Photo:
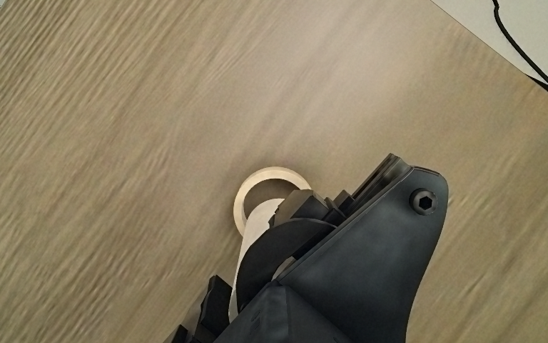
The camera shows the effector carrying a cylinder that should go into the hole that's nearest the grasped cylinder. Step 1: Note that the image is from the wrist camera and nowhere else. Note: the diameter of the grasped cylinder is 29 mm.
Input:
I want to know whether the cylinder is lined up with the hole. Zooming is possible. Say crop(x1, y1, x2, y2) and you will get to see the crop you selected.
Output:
crop(210, 120, 370, 280)
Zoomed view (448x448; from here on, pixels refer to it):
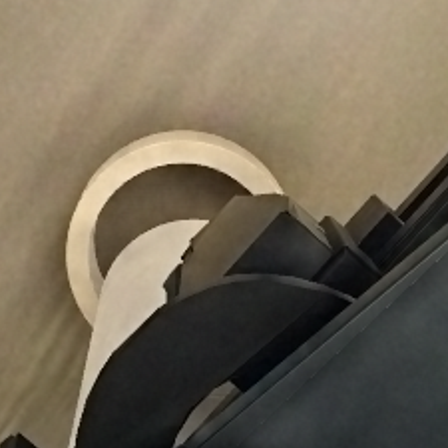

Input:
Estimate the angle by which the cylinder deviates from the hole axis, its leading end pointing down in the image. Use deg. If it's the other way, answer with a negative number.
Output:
0

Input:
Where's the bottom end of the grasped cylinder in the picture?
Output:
(193, 312)

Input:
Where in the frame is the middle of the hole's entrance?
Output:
(182, 256)

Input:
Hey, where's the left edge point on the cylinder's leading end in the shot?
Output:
(98, 312)

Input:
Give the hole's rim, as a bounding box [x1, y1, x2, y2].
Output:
[89, 164, 275, 347]

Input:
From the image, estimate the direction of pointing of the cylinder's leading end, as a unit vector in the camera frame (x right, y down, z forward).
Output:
[0.00, -0.13, 0.99]

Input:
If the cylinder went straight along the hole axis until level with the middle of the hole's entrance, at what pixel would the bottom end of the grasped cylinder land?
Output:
(193, 267)
